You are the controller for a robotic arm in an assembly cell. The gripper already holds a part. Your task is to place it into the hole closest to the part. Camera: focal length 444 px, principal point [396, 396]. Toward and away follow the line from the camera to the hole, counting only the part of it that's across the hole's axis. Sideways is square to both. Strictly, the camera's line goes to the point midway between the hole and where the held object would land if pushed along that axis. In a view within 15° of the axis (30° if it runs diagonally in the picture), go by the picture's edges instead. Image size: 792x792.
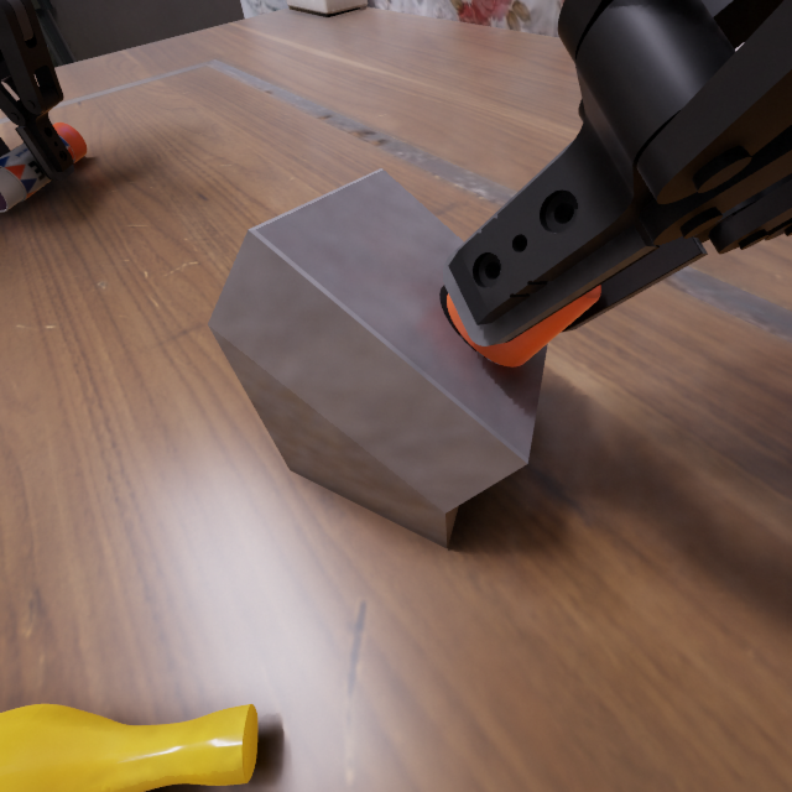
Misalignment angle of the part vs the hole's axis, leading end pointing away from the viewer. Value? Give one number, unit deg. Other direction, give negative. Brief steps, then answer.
If it were straight, the part would be seen about 65° from end-on
It's seen about 62° from end-on
Its back end leans 65 - 62 = 3° toward the viewer, so its leading end points away from the viewer
So: +3

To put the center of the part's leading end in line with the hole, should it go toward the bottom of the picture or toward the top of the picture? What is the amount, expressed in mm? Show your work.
Leading end at [488, 324], hole at [482, 322]
Gap along the axis ≈ 1.2 mm
Pushed straight in, it lands at [485, 327]
Its miss has a component of 6.0 px toward the bottom of the picture
Scale that way ≈ 3.79 px/mm
Offset = 6.0 / 3.79 = 1.6 mm
So: Up, 1.6 mm
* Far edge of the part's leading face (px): [505, 308]
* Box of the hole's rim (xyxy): [439, 282, 521, 365]
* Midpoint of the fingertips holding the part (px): [528, 289]
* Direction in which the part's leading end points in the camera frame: [-0.51, 0.53, 0.68]
